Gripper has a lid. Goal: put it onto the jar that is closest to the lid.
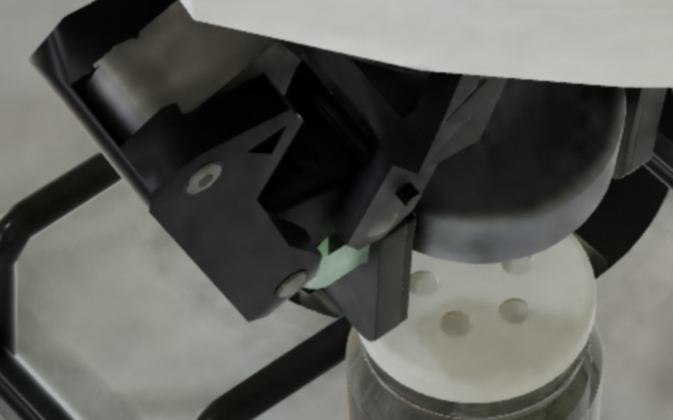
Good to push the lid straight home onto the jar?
Not yet. Tilt the lid's top 4° left and 9° to the far side, pivoting on its lower end. Then slide it straight on.
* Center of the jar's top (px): (474, 284)
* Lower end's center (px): (474, 139)
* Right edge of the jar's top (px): (596, 283)
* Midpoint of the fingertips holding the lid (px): (468, 212)
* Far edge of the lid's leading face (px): (474, 17)
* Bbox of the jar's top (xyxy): [354, 191, 593, 382]
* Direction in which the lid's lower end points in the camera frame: [-0.04, 0.45, 0.89]
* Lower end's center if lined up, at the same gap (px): (472, 141)
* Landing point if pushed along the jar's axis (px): (475, 282)
